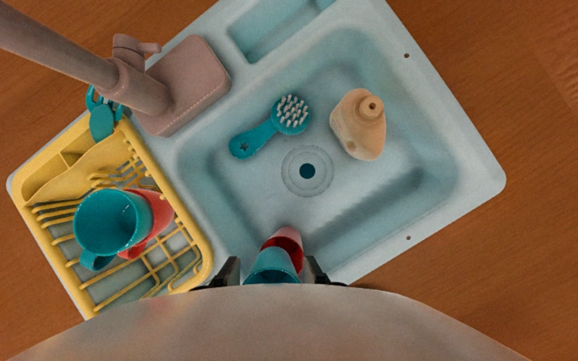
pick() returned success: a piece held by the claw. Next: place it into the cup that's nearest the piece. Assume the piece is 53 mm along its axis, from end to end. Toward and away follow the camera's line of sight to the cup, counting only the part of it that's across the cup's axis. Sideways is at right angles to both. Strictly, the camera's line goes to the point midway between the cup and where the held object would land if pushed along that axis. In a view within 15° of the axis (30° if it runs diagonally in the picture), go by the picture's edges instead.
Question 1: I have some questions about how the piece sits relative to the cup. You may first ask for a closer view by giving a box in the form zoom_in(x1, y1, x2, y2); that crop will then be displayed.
zoom_in(210, 210, 310, 310)
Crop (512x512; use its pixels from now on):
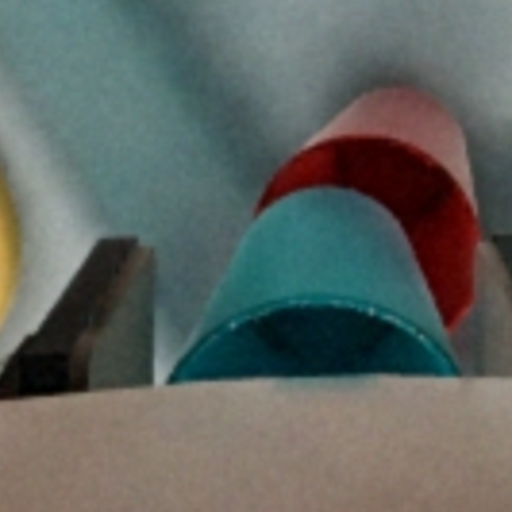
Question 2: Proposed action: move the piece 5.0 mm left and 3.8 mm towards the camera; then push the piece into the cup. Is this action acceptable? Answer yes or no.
No. That move goes the wrong way. Tilt the piece's rear end 8.2° left and 3.2° away from the camera, pivoting on its leading end. Move the piece 5.0 mm right and 3.8 mm towards the camera. Then push it straight in.
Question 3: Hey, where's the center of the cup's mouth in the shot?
[364, 250]
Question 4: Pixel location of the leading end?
[325, 274]
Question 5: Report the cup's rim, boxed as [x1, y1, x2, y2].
[257, 142, 474, 358]
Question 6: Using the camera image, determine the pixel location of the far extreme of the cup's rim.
[327, 350]
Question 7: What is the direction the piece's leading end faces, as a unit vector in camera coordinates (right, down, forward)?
[-0.05, -0.04, 1.00]
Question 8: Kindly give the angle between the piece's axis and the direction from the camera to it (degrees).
23.7
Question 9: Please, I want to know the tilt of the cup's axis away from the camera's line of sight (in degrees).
24.0
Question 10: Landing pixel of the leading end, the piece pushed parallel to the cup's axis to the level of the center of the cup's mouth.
[331, 259]
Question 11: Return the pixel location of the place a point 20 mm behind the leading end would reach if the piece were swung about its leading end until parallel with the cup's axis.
[302, 331]
